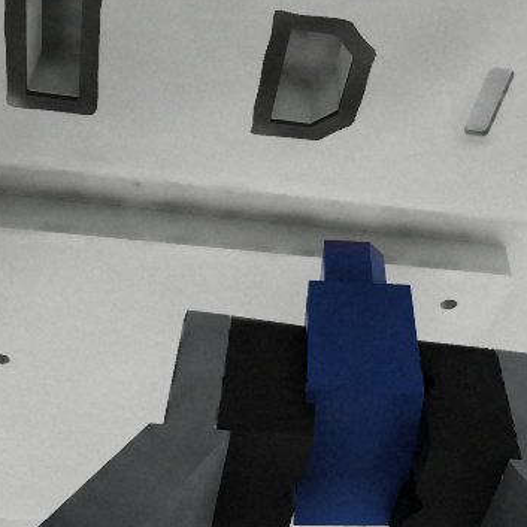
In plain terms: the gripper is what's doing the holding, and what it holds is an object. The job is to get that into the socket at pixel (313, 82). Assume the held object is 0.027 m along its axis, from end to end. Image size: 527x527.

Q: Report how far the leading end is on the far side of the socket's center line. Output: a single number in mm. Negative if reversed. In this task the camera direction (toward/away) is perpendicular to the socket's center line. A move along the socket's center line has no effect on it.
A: 12
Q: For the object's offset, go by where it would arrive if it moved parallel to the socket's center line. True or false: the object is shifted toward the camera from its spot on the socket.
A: False
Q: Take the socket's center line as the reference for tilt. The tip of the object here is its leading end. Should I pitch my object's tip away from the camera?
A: No.
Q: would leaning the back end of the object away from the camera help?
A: yes
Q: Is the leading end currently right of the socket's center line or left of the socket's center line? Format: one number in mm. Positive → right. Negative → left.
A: 4
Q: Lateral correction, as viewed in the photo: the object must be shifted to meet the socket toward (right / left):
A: Left
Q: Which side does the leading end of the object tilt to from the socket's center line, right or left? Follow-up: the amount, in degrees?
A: right, 0.6°
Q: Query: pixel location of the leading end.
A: [348, 290]
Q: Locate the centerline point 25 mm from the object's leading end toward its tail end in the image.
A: [355, 448]
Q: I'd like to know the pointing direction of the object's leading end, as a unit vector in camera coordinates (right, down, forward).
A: [-0.08, -0.48, 0.87]
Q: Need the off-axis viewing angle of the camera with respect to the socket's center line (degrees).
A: 40.4°
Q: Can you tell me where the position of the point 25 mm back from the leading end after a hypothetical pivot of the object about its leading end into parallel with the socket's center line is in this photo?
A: [357, 476]
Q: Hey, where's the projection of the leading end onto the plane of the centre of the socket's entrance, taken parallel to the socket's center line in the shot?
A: [340, 138]
